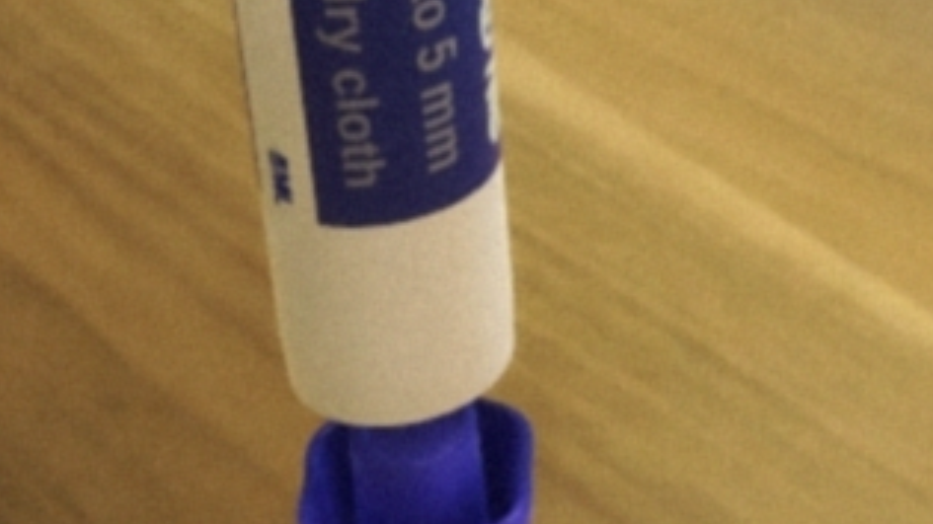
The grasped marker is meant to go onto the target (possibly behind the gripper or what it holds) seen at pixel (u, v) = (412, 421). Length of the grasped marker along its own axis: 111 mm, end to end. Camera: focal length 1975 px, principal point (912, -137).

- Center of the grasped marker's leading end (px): (402, 355)
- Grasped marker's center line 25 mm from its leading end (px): (371, 73)
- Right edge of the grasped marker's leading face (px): (514, 337)
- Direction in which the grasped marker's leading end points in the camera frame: [-0.01, 0.92, 0.40]
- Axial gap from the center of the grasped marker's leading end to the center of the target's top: 0.78 cm
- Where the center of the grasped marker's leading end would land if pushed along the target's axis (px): (410, 425)
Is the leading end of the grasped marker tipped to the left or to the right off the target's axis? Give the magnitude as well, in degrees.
0 deg
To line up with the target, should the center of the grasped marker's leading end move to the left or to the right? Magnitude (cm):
Right, 0.02 cm
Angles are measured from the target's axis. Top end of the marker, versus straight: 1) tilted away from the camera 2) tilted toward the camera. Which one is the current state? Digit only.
1
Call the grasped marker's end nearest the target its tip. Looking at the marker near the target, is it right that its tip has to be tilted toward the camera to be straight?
No
